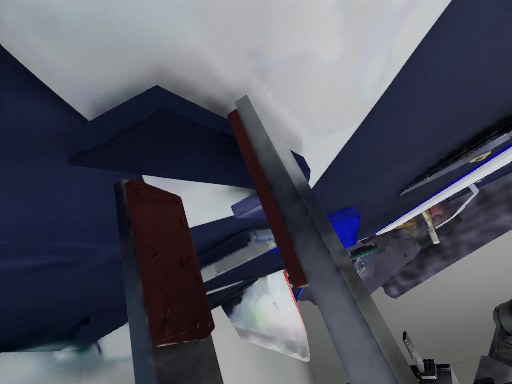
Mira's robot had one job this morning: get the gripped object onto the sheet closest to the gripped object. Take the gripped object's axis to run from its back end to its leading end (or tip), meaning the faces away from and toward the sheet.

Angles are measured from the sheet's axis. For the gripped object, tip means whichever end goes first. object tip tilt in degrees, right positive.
-3.3

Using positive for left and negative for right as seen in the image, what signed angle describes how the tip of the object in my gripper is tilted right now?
3.3°

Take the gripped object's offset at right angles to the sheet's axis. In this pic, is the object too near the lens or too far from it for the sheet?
Too far

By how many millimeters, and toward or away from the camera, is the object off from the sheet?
8.0 mm away from the camera.
